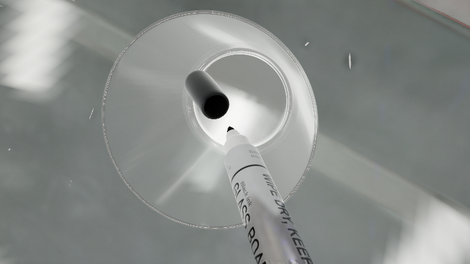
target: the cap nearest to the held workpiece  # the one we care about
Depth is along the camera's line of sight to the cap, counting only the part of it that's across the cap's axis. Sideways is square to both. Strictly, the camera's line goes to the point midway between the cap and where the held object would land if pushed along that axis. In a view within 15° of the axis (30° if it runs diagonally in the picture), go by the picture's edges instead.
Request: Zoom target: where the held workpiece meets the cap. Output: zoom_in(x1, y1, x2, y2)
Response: zoom_in(170, 70, 270, 170)
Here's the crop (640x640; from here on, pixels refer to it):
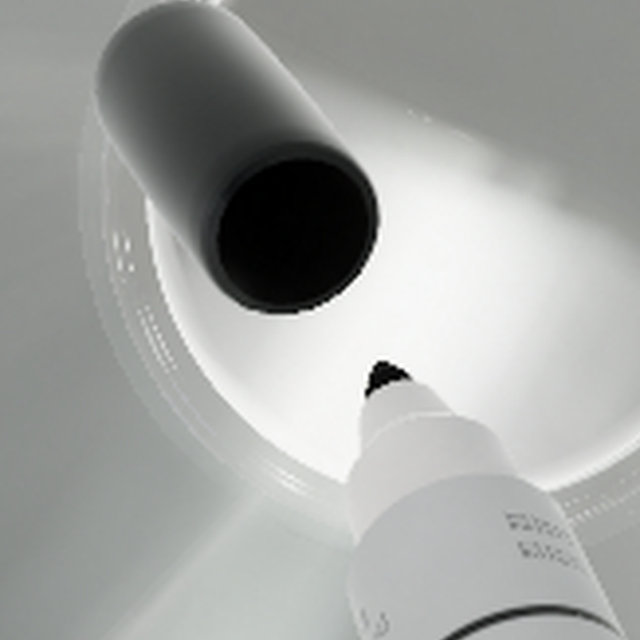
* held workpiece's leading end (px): [381, 367]
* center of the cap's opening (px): [294, 233]
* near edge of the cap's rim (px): [251, 176]
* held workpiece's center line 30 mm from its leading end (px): [483, 623]
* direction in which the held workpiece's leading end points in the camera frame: [-0.24, -0.56, 0.79]
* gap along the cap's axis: 16.7 mm
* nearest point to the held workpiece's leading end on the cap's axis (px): [361, 320]
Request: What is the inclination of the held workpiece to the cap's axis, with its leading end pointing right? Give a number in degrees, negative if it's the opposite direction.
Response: +9
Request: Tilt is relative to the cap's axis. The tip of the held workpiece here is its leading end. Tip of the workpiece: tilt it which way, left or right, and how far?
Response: 9° to the left
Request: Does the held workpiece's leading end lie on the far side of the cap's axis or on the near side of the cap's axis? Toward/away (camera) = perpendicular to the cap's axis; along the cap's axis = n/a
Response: far side
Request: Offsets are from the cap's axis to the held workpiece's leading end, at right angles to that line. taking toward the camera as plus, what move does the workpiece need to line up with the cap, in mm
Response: +4.7 mm
